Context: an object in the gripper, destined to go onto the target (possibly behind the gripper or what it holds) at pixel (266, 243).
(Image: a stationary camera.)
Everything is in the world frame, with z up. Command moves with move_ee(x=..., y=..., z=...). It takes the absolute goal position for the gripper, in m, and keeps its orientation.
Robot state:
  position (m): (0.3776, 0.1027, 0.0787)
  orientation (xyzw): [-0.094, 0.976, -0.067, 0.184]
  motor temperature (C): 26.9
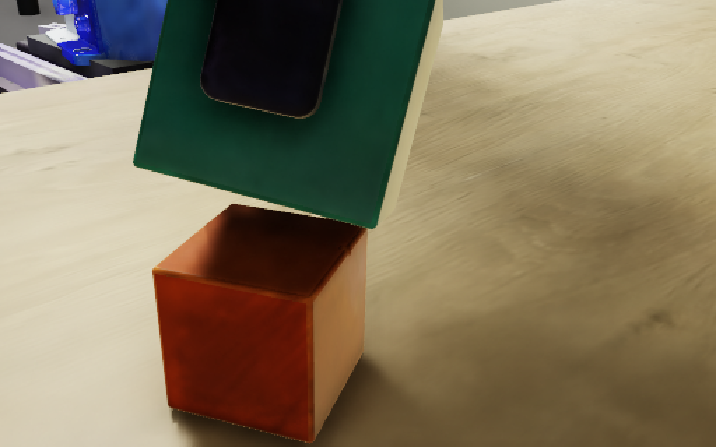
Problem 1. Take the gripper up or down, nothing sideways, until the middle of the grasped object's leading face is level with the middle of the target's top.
move_ee(x=0.3776, y=0.1027, z=0.0653)
